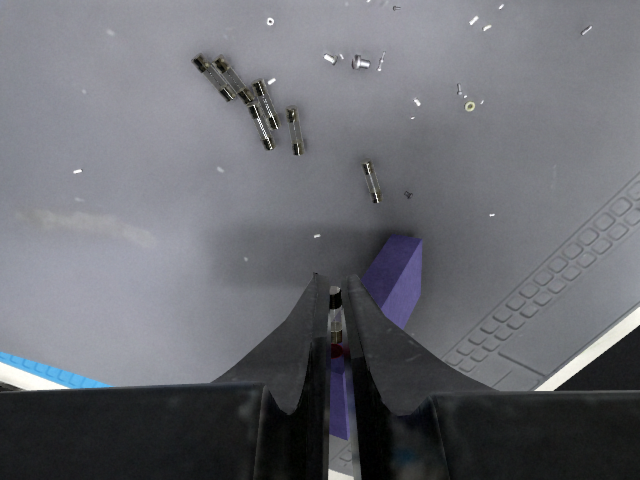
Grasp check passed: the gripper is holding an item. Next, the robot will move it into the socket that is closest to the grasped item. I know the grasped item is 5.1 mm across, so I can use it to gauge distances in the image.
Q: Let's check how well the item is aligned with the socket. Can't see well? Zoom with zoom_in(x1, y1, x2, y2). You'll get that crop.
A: zoom_in(300, 270, 430, 400)
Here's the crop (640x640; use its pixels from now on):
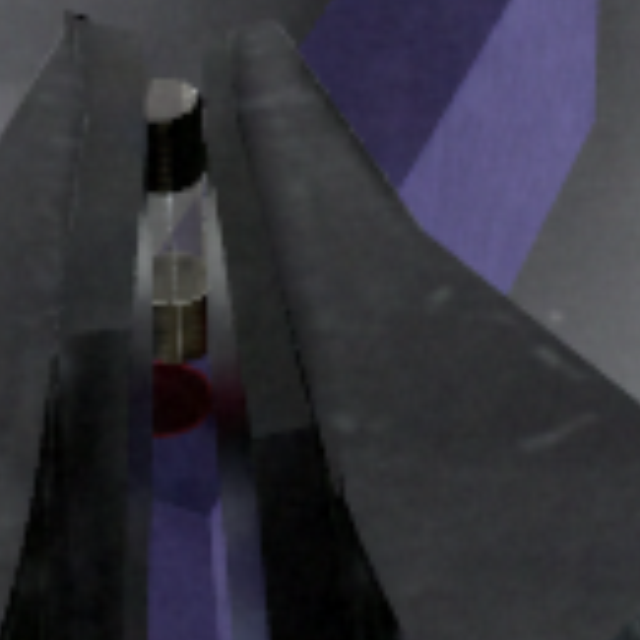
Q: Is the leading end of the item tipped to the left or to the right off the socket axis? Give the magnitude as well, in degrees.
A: 0 degrees
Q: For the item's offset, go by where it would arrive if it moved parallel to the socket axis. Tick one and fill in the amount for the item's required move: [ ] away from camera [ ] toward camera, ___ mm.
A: Away from camera, 3.1 mm
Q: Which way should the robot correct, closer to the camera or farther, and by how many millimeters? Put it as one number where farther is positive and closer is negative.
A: +3.1 mm
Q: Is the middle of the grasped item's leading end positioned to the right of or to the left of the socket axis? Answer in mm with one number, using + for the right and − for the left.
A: +1.5
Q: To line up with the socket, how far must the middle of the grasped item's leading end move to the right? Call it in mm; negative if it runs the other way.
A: -1.5
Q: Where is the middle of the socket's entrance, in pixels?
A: (160, 398)
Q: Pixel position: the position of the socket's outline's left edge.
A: (110, 402)
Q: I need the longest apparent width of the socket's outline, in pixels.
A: 99 px
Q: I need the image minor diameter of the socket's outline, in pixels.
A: 70 px
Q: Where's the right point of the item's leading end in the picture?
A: (217, 337)
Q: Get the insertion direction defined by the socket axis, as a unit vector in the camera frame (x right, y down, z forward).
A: [0.08, 0.85, 0.52]
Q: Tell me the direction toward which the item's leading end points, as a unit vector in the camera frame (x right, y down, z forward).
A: [0.08, 0.85, 0.51]
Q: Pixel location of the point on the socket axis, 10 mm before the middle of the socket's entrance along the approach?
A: (150, 285)
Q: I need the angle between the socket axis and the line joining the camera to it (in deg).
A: 46 degrees
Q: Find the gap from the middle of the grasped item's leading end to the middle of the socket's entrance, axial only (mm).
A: 7.9 mm
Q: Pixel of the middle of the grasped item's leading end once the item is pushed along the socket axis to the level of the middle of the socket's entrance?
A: (185, 429)
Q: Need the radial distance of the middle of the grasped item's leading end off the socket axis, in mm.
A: 3.4 mm
